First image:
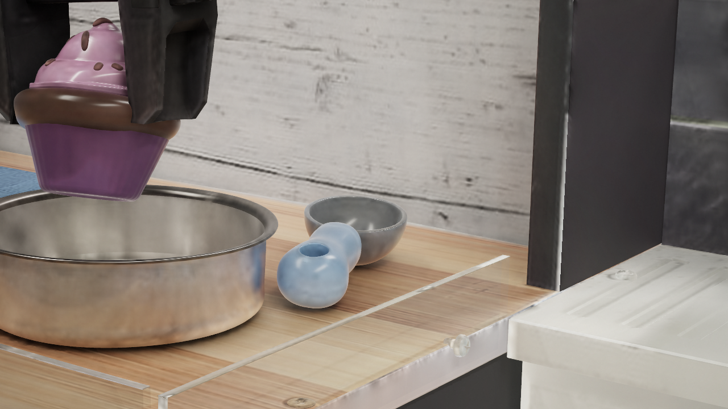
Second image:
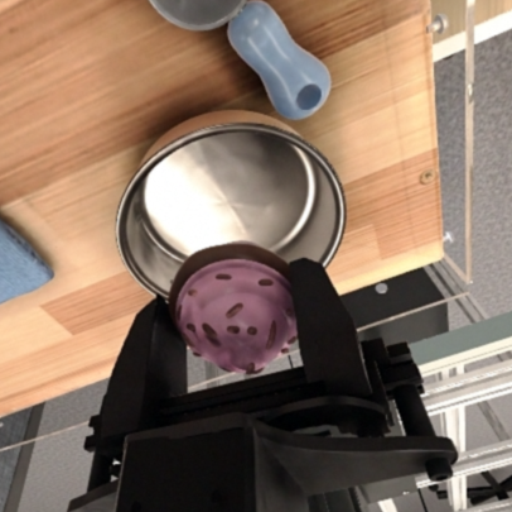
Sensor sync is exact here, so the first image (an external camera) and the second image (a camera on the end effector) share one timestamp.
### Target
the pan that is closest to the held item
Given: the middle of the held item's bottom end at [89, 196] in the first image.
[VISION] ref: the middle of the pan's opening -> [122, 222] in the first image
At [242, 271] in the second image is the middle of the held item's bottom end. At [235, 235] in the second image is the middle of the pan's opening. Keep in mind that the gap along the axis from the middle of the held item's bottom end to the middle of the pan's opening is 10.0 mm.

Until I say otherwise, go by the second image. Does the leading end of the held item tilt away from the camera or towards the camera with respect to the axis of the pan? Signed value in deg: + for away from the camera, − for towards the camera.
15
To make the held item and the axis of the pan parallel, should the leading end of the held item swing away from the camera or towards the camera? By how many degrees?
15 degrees towards
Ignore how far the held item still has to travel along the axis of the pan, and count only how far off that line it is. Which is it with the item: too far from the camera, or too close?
Too far from the camera, 12 mm.
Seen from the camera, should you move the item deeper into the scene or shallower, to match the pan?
Shallower
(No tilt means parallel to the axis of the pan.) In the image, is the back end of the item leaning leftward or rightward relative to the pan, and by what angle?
Leftward, 9°
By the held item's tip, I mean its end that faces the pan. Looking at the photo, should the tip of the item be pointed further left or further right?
It should be pointed further left.
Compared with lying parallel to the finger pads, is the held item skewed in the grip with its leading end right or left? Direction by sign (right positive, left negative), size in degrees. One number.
0
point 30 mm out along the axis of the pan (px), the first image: [121, 128]
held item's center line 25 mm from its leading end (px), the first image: [98, 116]
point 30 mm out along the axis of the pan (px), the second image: [246, 284]
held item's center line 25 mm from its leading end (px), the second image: [238, 304]
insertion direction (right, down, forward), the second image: [-0.11, -0.64, 0.76]
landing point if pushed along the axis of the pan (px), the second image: [239, 255]
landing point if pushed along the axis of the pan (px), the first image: [89, 228]
